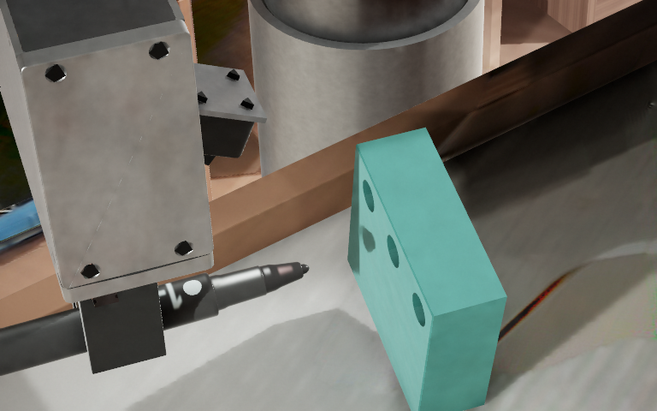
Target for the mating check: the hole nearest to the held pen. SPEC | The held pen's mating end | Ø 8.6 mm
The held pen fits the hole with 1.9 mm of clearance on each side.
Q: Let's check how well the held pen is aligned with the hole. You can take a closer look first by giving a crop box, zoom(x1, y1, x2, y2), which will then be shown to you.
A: zoom(230, 120, 450, 340)
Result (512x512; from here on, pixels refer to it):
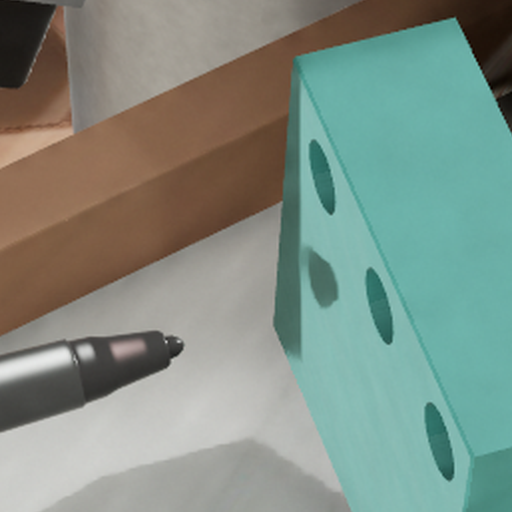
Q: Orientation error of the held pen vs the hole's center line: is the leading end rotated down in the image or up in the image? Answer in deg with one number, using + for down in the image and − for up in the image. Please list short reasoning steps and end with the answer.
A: Leading end at (184, 343)
20 mm back along its center line: (58, 377)
If it were straight, that would be at (58, 375)
The difference has a component of 1.9 px down in the image
At about 6.62 px/mm, that's 1.9 / 6.62 = 0.3 mm
Its back end leans asin(0.3 / 20) = 1° that way, so its leading end points up in the image
So: -1
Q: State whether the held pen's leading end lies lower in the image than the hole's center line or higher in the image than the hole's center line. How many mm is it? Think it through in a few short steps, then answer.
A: Leading end at (184, 343), hole at (379, 306)
Gap along the axis ≈ 30.7 mm
Pushed straight in, it lands at (373, 294)
Its miss has a component of 13.3 px up in the image
Scale that way ≈ 6.51 px/mm
Offset = 13.3 / 6.51 = 2.0 mm
So: Higher, 2.0 mm
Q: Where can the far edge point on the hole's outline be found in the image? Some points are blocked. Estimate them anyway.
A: (369, 308)
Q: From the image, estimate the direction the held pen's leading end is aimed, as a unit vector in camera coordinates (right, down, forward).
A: [0.95, -0.25, 0.19]
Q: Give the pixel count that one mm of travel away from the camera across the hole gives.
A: 1.6
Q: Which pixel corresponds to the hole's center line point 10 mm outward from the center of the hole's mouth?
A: (318, 322)
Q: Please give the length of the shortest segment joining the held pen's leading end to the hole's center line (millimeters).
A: 2.8 mm
